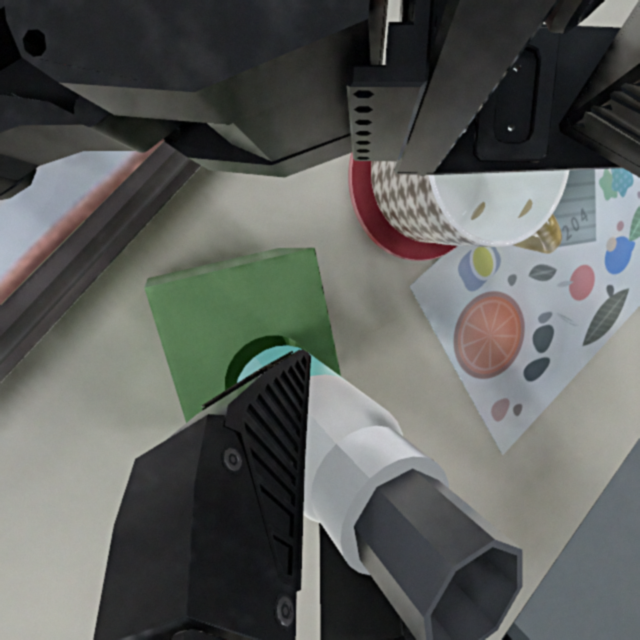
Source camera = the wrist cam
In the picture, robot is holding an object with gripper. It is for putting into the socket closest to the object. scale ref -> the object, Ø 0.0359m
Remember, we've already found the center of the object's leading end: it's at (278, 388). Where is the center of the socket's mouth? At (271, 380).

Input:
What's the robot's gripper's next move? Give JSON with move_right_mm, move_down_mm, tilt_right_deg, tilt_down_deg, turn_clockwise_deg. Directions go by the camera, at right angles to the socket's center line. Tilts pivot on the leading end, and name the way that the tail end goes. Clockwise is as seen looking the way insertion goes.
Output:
{"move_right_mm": -1.4, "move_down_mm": -1.7, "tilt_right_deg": -5, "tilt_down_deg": -5, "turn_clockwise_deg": 0}
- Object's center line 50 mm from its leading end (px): (339, 453)
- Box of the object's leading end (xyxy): [234, 345, 318, 429]
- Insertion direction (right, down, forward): [-0.36, -0.16, 0.92]
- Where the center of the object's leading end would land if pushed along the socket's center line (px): (274, 384)
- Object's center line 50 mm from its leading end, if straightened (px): (325, 442)
